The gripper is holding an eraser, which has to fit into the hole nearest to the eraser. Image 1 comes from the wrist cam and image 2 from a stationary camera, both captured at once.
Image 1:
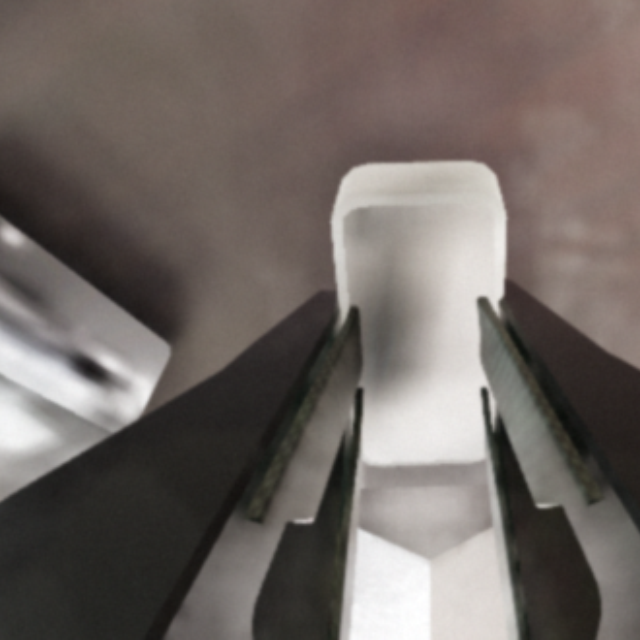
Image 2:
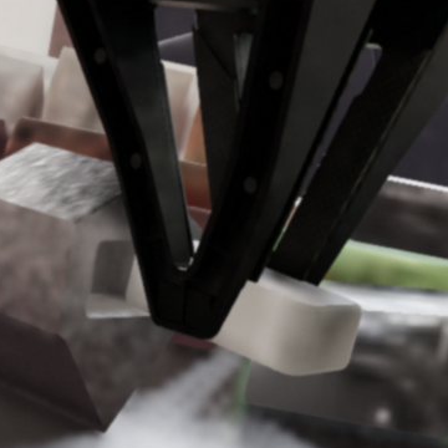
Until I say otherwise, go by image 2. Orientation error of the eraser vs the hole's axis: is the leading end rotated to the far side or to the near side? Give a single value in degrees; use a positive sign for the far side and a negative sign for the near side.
-2
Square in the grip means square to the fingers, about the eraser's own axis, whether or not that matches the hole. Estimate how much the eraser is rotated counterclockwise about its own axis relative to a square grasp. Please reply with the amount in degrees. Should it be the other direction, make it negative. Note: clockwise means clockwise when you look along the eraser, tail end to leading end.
-1
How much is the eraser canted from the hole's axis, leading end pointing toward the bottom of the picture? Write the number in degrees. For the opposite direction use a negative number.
-3
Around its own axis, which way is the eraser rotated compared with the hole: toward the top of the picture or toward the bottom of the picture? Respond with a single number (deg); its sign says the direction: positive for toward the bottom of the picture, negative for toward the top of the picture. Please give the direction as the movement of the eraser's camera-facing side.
-1
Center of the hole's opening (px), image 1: (427, 449)
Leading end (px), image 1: (426, 439)
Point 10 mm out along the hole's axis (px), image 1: (426, 403)
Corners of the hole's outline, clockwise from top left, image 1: (356, 418), (495, 415), (505, 484), (349, 489)
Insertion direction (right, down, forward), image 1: [-0.03, 0.85, 0.53]
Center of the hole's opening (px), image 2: (134, 279)
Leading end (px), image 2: (159, 268)
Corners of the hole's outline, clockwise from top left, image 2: (97, 239), (180, 242), (166, 315), (83, 318)
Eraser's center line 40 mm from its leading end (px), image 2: (323, 336)
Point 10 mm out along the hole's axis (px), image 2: (170, 291)
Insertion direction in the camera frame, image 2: [-0.81, -0.25, 0.54]
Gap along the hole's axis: 5.8 mm
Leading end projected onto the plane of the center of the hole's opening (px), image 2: (138, 261)
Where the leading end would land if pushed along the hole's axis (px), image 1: (426, 466)
